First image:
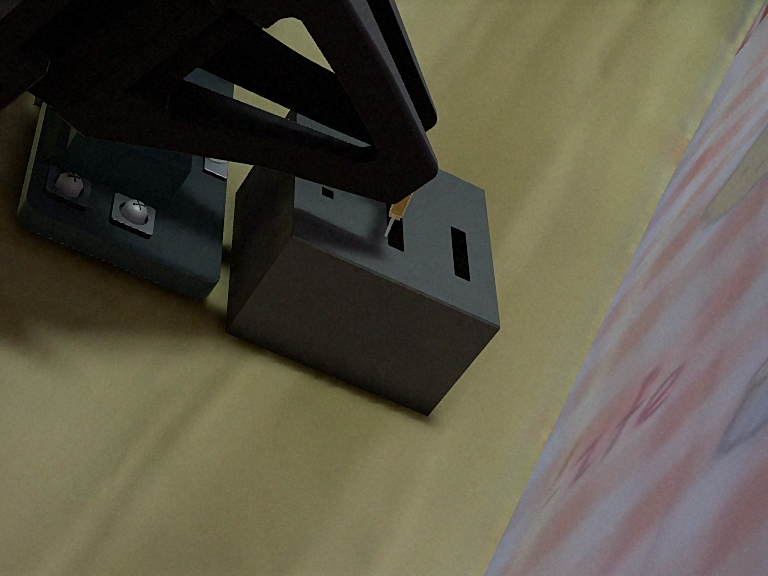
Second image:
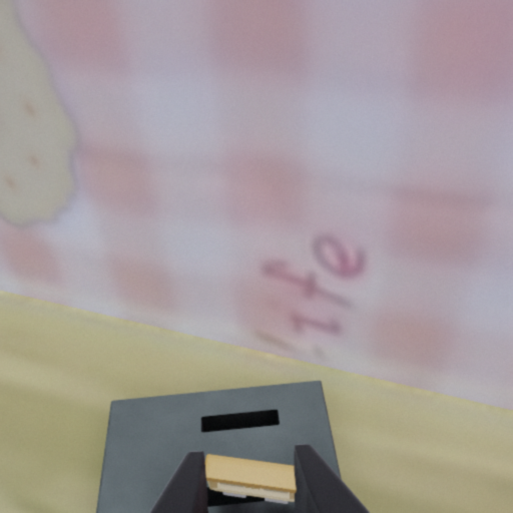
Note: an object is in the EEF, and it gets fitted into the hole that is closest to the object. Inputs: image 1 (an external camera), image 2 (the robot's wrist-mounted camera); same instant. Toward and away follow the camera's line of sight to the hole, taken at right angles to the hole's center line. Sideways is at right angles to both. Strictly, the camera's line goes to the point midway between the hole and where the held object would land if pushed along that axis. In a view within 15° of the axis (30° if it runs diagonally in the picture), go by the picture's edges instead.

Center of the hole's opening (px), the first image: [395, 223]
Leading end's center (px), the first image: [391, 221]
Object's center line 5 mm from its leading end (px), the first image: [398, 204]
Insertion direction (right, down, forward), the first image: [-0.51, 0.67, 0.54]
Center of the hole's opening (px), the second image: [244, 493]
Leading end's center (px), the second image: [255, 498]
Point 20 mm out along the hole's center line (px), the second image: [238, 444]
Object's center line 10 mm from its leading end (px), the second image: [253, 484]
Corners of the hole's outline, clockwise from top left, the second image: [201, 487], [286, 479], [289, 498], [201, 507]
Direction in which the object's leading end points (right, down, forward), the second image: [0.04, 0.62, 0.79]
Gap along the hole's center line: 1.7 mm
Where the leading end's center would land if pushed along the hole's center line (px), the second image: [255, 501]
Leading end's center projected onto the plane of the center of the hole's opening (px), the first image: [387, 225]
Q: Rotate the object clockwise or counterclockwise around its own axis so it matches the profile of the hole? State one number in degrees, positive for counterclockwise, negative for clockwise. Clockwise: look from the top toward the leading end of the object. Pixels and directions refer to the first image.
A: 13.5
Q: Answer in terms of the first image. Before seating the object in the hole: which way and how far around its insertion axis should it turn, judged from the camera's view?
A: counterclockwise 13.5°
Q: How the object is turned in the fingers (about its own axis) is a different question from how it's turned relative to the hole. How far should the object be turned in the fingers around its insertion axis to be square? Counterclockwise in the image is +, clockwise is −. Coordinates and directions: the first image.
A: 12.1°
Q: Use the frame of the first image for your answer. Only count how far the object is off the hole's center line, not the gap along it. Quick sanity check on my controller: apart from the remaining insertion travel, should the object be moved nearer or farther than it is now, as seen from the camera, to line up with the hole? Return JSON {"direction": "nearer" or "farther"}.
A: {"direction": "farther"}
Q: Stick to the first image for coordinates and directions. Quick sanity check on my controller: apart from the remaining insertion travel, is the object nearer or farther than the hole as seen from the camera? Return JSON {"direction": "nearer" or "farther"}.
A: {"direction": "nearer"}
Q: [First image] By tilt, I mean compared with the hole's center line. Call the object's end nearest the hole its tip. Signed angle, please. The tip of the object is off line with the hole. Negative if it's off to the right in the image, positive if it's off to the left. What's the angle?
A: -10.0°
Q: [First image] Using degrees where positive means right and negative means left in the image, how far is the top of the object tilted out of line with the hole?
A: -10.0°
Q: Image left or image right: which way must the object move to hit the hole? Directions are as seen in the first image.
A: Image right
